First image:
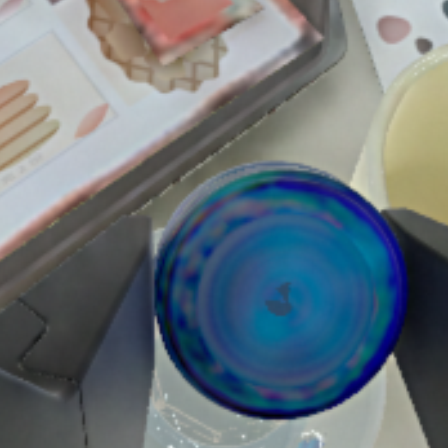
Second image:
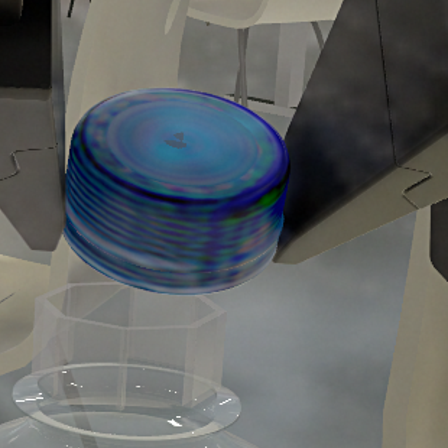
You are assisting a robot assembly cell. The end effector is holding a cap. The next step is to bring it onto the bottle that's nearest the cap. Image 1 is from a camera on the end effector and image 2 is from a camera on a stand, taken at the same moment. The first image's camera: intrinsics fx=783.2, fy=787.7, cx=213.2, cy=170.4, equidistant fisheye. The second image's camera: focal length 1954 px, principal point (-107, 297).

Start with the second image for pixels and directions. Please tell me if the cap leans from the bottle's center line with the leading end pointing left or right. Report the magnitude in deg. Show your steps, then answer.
Leading end at (167, 229)
10 mm back along its center line: (176, 174)
If it were straight, that would be at (171, 163)
The difference has a component of 5.3 px right
At about 6.9 px/mm, that's 5.3 / 6.9 = 0.8 mm
Its top leans asin(0.8 / 10) = 5° that way, so its leading end points left
=> 5° left
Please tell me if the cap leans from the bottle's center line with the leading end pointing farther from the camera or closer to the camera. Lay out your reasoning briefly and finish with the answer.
If it were straight, the cap would be seen about 77° from end-on
It's seen about 54° from end-on
Its top leans 77 - 54 = 23° closer to the camera, so its leading end points farther from the camera
=> Farther
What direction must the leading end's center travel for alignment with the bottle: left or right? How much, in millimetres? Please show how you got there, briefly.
Leading end at (167, 229), bottle at (130, 304)
Gap along the axis ≈ 9.4 mm
Pushed straight on, it lands at (163, 290)
Its miss has a component of 32.1 px right
Scale that way ≈ 6.83 px/mm
Offset = 32.1 / 6.83 = 4.7 mm
=> 4.7 mm left
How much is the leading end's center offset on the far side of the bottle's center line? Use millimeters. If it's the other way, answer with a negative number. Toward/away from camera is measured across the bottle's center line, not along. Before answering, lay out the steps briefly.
Leading end at (167, 229), bottle at (130, 304)
Gap along the axis ≈ 9.4 mm
Pushed straight on, it lands at (163, 290)
Its miss has a component of 16.1 px farther from the camera
Scale that way ≈ 1.72 px/mm
Offset = 16.1 / 1.72 = 9.4 mm
=> 9.4
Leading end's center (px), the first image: (269, 277)
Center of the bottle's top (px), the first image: (227, 349)
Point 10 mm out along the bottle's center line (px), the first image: (230, 340)
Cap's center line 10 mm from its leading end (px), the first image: (280, 292)
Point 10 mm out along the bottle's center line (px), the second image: (134, 237)
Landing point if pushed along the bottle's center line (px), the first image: (264, 290)
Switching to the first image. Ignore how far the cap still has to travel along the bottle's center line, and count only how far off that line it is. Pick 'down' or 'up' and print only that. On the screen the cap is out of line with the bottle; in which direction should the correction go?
down
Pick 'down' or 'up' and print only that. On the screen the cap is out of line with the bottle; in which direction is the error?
up
